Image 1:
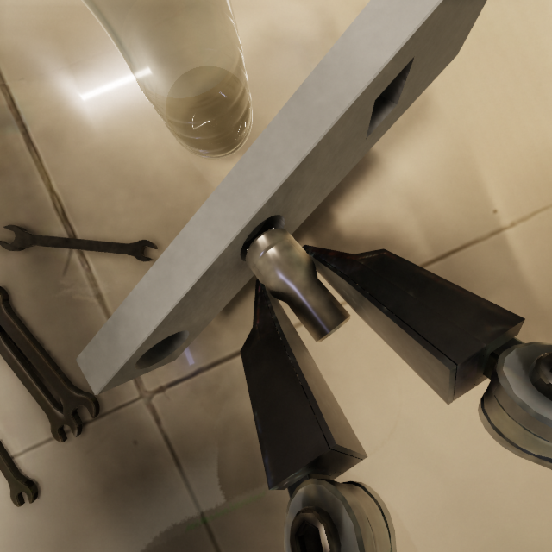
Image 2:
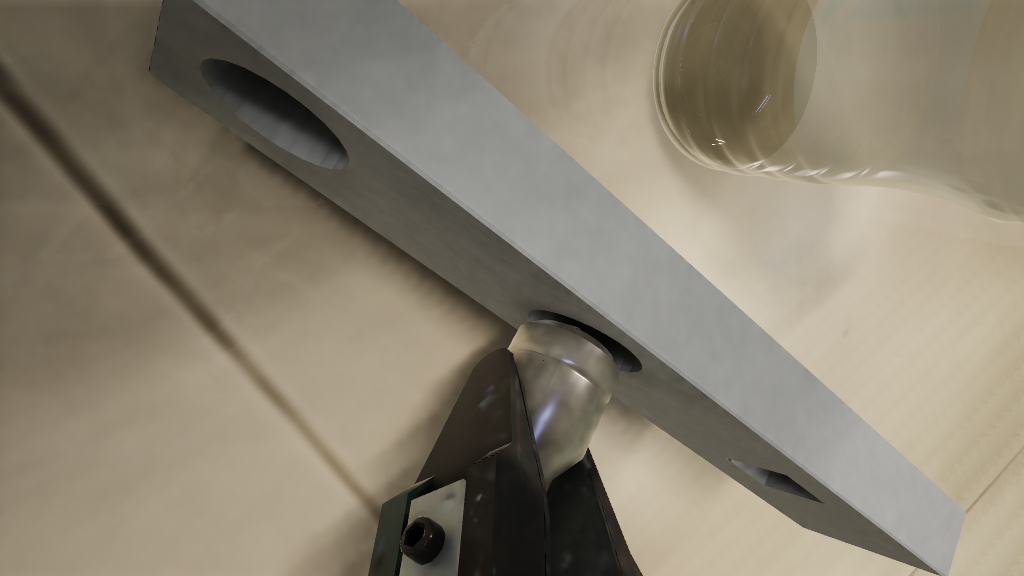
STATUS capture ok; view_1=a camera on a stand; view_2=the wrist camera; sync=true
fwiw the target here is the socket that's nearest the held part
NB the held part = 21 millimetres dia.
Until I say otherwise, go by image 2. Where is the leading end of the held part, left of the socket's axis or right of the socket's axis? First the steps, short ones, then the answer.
Leading end at (572, 345), socket at (583, 341)
Gap along the axis ≈ 1.7 mm
Pushed straight in, it lands at (575, 338)
Its miss has a component of 8.6 px left
Scale that way ≈ 5.26 px/mm
Offset = 8.6 / 5.26 = 1.6 mm
So: Left
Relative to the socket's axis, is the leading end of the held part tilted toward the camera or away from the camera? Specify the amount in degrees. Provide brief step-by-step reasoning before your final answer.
If it were straight, the held part would be seen about 76° from end-on
It's seen about 68° from end-on
Its tail end leans 76 - 68 = 8° toward the camera, so its leading end points away from the camera
So: Away, 8°
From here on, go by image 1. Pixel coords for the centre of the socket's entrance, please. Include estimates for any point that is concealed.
(263, 239)
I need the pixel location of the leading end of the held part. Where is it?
(265, 245)
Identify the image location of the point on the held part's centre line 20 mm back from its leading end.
(294, 281)
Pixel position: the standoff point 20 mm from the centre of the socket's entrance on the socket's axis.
(298, 273)
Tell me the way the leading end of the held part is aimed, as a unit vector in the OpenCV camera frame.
[-0.58, -0.74, 0.34]
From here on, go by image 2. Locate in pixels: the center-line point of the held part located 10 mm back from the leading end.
(549, 390)
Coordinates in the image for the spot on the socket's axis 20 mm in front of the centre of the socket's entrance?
(537, 437)
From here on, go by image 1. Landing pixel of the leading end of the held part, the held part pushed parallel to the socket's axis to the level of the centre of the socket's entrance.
(262, 242)
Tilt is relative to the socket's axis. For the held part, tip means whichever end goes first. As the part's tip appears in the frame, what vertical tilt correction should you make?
Tip tilted down
